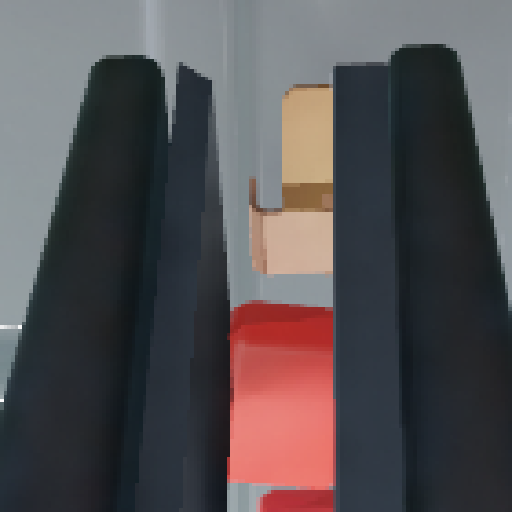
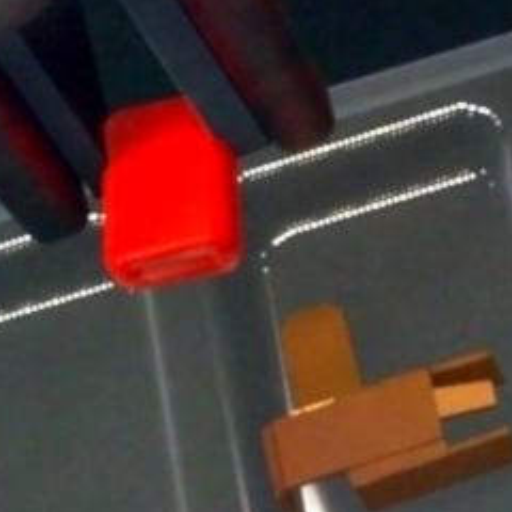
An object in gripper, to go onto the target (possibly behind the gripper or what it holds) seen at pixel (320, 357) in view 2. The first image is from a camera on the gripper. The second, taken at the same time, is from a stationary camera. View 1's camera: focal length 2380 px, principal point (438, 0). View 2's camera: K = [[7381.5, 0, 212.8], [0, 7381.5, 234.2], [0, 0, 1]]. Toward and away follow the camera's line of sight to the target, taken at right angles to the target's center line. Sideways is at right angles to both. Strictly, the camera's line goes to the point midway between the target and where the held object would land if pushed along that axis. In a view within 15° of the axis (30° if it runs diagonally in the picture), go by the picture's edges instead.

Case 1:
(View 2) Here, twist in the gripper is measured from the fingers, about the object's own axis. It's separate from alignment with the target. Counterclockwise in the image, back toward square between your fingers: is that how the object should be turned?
Yes
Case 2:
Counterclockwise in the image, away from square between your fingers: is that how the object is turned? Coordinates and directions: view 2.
No
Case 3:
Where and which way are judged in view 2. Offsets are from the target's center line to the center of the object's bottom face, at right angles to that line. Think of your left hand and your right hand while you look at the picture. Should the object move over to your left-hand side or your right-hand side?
It should move over to the right-hand side.
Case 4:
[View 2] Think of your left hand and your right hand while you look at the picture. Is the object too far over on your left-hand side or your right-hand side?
It's too far over on the left-hand side.
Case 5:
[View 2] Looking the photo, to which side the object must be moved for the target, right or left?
Right
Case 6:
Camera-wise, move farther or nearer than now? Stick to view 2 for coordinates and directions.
Farther
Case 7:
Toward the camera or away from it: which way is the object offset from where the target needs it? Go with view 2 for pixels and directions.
Toward
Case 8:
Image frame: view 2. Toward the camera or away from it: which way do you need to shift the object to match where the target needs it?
Away
